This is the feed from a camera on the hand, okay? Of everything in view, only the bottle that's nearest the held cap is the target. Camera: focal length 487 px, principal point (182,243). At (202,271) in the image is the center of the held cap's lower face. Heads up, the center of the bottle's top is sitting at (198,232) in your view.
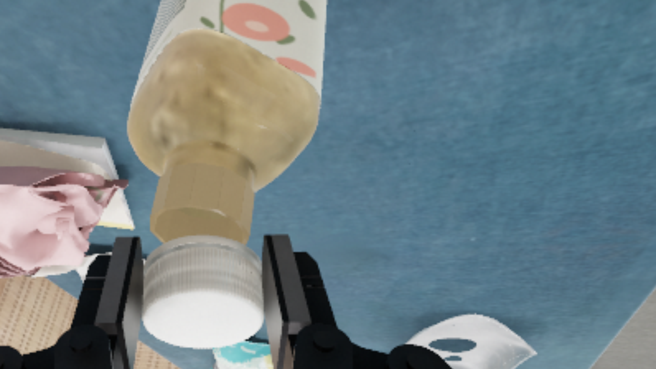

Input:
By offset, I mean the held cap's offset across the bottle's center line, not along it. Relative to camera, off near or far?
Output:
Far
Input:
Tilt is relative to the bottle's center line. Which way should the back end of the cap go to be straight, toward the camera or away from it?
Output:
Away from the camera, by 10°.
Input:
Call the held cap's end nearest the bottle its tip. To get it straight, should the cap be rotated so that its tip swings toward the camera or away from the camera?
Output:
Toward the camera
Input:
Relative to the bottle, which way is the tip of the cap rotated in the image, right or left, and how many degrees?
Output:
Left, 8 degrees
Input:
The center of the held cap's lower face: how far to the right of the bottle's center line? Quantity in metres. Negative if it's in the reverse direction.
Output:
0.0033
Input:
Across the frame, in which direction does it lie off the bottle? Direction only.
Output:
right
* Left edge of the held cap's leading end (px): (142,268)
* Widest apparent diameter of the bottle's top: 100 px
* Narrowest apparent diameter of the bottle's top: 48 px
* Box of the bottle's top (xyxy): [149, 204, 248, 256]
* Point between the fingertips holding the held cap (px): (201,271)
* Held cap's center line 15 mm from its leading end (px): (202,312)
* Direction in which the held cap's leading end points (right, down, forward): [0.02, -0.79, 0.61]
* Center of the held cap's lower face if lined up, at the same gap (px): (193,260)
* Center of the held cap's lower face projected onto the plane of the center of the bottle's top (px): (207,243)
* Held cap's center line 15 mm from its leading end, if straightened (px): (194,315)
